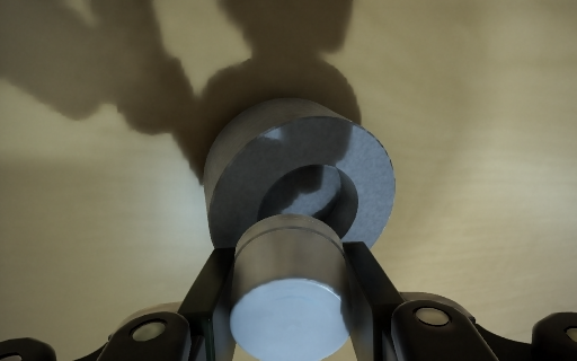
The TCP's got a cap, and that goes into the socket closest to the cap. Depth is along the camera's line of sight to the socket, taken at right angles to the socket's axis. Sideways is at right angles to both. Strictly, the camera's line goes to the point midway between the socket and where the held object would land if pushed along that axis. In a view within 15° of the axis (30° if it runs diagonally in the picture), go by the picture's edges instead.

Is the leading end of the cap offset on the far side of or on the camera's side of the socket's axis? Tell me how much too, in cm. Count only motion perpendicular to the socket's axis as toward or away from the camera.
Far side, 0.1 cm
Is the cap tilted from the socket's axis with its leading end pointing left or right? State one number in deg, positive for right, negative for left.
14
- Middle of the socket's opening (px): (309, 214)
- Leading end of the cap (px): (289, 260)
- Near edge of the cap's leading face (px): (265, 217)
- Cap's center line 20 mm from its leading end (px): (291, 315)
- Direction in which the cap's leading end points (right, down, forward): [-0.02, -0.43, 0.90]
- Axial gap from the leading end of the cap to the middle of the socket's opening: 1.3 cm
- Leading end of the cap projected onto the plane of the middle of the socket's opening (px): (278, 235)
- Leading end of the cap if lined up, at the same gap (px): (325, 236)
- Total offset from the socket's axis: 1.3 cm
